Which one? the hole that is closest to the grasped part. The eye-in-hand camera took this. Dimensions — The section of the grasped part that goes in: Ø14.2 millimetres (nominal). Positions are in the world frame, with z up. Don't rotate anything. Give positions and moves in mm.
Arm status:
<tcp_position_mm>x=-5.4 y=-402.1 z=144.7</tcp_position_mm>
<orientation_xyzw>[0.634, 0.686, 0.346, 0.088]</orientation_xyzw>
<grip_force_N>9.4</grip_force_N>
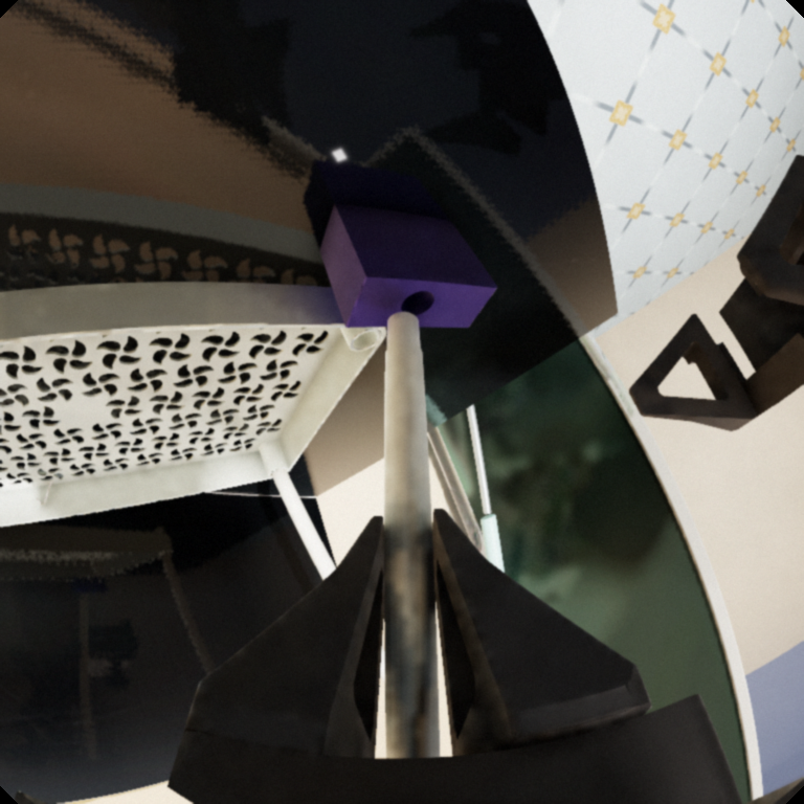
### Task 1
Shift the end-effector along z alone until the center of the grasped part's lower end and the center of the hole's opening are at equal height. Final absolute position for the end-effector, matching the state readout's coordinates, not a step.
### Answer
x=-5.4 y=-402.1 z=134.9
